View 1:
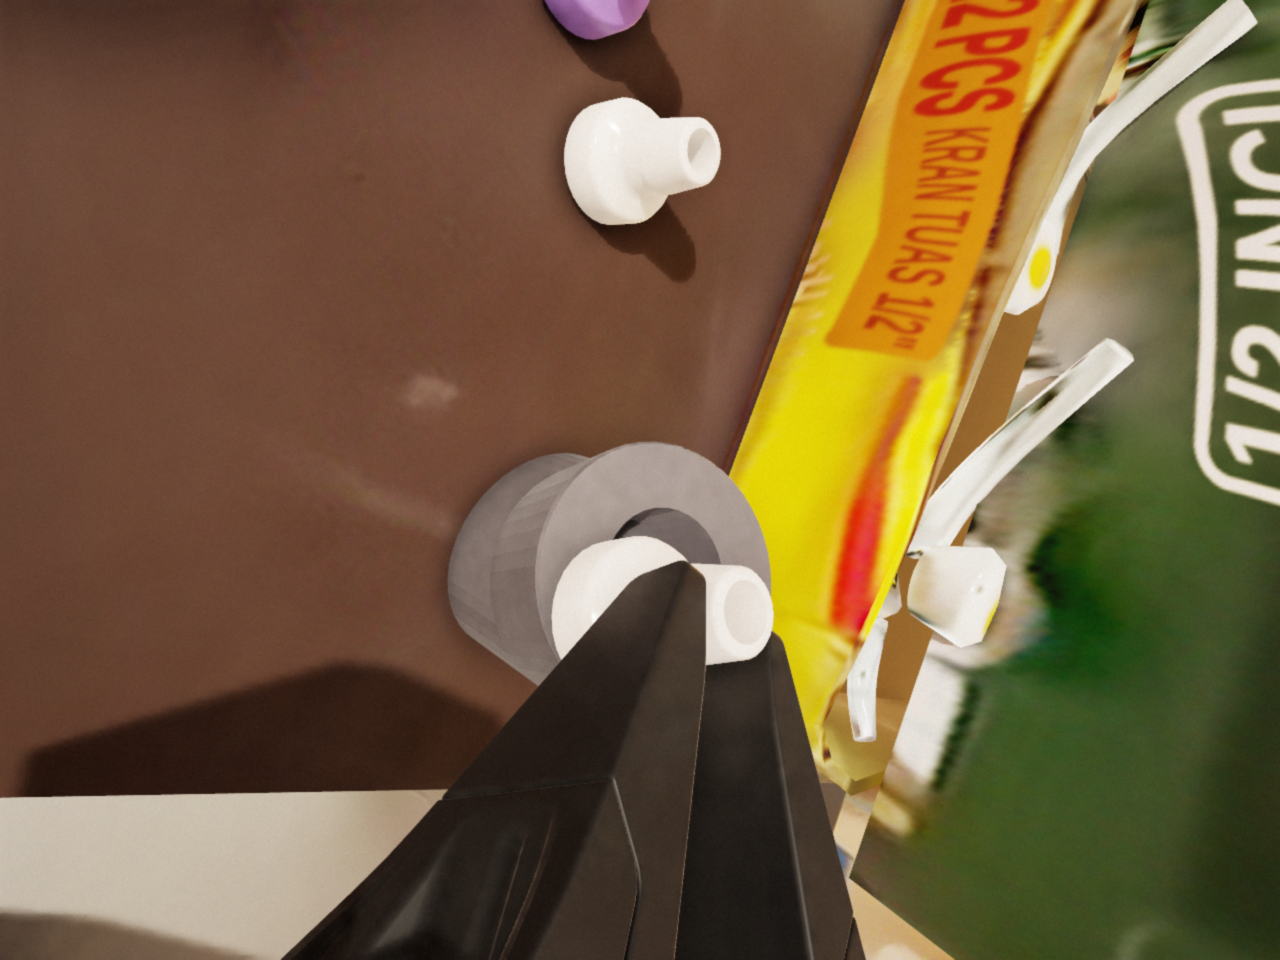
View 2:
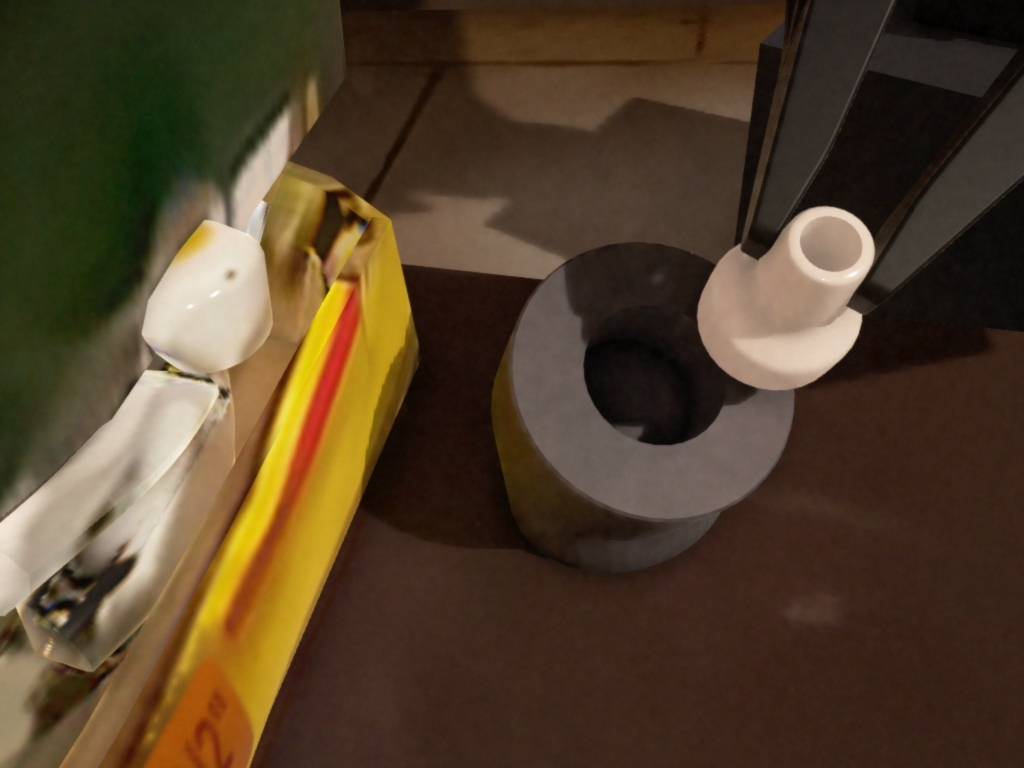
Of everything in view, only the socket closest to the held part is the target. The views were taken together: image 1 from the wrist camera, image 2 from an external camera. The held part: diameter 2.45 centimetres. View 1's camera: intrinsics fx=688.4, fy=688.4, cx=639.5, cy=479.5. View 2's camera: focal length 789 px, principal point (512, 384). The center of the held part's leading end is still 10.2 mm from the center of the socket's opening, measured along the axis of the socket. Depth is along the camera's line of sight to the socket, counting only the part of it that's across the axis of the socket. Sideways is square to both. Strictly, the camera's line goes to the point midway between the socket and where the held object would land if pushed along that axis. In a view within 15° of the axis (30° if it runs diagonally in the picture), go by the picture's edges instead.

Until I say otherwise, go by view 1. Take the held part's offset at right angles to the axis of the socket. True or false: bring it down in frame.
False
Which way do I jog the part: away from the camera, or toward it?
away
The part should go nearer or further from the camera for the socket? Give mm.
Further, 17 mm.
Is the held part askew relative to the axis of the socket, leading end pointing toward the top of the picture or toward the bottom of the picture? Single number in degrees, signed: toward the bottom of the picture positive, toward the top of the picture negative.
1
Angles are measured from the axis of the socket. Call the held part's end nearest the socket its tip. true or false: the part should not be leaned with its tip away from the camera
false
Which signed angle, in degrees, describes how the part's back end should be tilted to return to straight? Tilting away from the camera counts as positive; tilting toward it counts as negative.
-10°
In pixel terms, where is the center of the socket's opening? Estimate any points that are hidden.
(666, 576)
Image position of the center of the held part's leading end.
(613, 617)
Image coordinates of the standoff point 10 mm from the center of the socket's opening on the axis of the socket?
(697, 574)
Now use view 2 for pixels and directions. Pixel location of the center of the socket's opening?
(656, 373)
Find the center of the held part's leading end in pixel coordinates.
(769, 322)
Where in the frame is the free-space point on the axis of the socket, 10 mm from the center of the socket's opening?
(675, 353)
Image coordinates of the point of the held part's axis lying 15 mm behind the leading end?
(798, 285)
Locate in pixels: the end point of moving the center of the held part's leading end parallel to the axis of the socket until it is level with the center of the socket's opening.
(743, 344)
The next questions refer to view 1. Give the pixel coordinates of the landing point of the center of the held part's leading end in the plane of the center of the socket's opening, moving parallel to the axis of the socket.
(586, 617)
